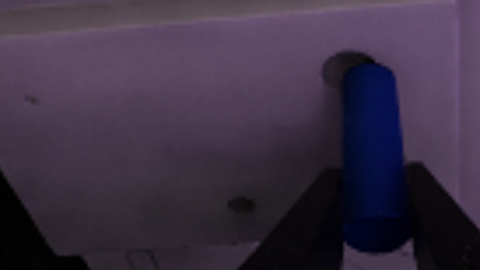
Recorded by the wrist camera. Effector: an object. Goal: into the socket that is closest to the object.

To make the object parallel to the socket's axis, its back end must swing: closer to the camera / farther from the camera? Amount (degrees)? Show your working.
If it were straight, the object would be seen about 44° from end-on
It's seen about 45° from end-on
Its back end leans 45 - 44 = 1° farther from the camera, so its leading end points closer to the camera
So: 1 degree closer
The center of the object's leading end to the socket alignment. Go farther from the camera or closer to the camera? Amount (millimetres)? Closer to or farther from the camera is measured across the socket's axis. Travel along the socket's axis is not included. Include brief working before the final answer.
Leading end at (368,81), socket at (349,73)
Gap along the axis ≈ 1.7 mm
Pushed straight in, it lands at (368,77)
Its miss has a component of 5.0 px farther from the camera
Scale that way ≈ 2.49 px/mm
Offset = 5.0 / 2.49 = 2.0 mm
So: 2.0 mm closer
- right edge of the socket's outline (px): (378,72)
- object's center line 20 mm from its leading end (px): (371,135)
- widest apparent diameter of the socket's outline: 57 px
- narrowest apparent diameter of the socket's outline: 42 px
